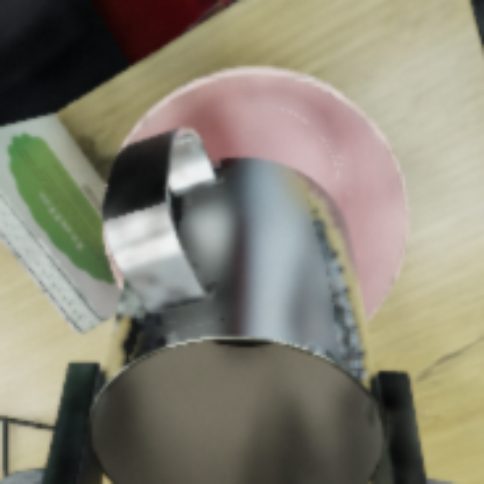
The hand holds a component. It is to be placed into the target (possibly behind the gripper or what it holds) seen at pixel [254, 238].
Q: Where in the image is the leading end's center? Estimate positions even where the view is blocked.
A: [243, 264]
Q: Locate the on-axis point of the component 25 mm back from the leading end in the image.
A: [241, 304]
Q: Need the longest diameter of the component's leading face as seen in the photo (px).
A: 218
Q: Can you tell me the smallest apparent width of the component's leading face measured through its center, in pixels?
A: 189
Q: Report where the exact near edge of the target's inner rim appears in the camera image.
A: [264, 73]
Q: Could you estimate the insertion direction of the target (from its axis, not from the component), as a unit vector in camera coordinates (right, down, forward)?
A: [0.03, -0.46, 0.89]
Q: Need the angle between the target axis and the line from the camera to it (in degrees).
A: 17
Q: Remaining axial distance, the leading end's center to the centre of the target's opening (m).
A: Hard to tell from this far: probably 0.0120 to 0.0350 m. A closer look would settle it.
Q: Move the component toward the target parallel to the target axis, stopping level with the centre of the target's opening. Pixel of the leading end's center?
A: [245, 237]
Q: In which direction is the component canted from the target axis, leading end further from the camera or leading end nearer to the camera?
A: Nearer
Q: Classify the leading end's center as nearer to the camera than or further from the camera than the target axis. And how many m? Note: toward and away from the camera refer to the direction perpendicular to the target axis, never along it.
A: 0.0004 m nearer
